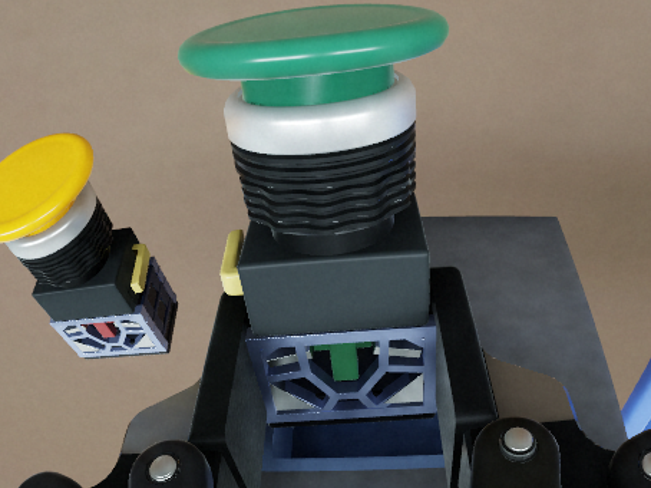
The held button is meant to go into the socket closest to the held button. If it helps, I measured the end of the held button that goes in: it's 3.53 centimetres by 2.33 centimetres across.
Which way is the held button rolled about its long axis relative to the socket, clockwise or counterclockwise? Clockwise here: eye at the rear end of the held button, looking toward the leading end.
counterclockwise
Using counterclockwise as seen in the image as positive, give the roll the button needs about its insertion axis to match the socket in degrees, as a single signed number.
-2
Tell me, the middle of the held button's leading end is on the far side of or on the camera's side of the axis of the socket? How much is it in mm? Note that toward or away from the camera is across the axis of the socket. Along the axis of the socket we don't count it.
0 mm
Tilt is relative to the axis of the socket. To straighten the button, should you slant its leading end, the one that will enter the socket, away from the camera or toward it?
away
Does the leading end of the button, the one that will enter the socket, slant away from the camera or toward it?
toward
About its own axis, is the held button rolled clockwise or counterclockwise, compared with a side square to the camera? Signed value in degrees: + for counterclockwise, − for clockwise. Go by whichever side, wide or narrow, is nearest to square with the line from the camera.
-4
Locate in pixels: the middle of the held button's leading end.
(351, 387)
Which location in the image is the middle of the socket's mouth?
(363, 400)
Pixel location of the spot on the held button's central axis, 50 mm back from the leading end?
(327, 176)
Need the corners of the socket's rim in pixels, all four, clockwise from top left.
(280, 353), (446, 348), (457, 453), (271, 458)
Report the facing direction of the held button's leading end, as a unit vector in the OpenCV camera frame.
[0.07, 0.71, 0.70]
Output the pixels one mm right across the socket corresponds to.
4.4
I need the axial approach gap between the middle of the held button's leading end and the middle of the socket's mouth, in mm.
5 mm
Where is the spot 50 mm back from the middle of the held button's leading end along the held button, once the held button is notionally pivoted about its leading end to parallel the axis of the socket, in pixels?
(328, 206)
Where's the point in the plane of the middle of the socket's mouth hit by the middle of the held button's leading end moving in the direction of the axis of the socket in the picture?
(352, 400)
